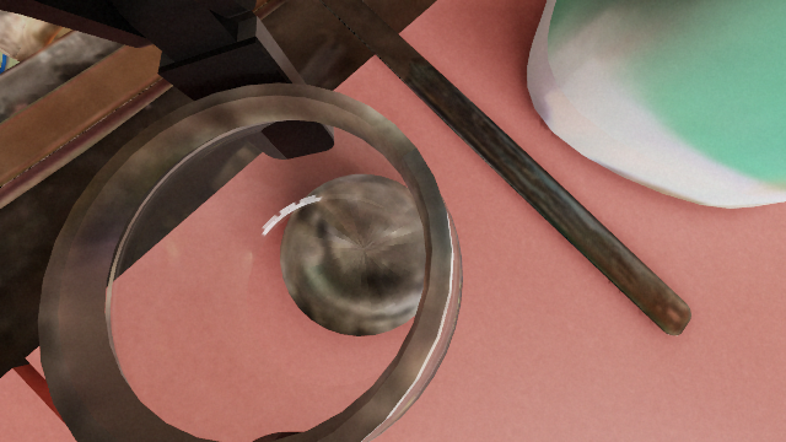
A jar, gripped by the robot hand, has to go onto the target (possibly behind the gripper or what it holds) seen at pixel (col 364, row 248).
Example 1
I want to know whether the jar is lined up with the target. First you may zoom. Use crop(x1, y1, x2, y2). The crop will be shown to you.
crop(180, 120, 450, 390)
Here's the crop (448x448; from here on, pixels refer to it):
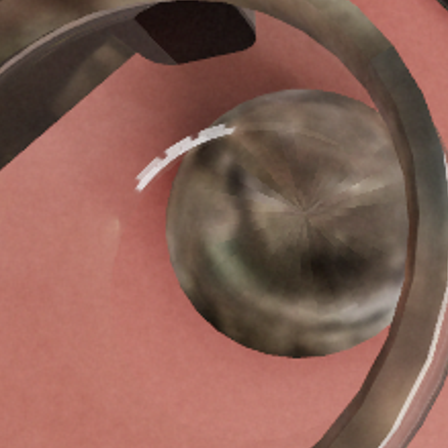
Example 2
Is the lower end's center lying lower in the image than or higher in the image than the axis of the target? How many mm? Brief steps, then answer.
Lower end at x=260, y=270, target at x=305, y=212
Gap along the axis ≈ 7.1 mm
Pushed straight on, it lands at x=264, y=269
Its miss has a component of 57.8 px down in the image
Scale that way ≈ 4.14 px/mm
Offset = 57.8 / 4.14 = 14.0 mm
So: Lower, 14.0 mm
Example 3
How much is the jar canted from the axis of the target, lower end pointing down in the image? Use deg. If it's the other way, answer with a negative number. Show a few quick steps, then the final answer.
Lower end at x=260, y=270
50 mm back along its center line: x=167, y=231
If it were straight, that would be at x=216, y=275
The difference has a component of 45.0 px up in the image
At about 8.37 px/mm, that's 45.0 / 8.37 = 5.4 mm
Its top leans asin(5.4 / 50) = 6° that way, so its lower end points down in the image
So: 6
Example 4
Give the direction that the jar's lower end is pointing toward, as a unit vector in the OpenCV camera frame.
[0.04, 0.31, 0.95]
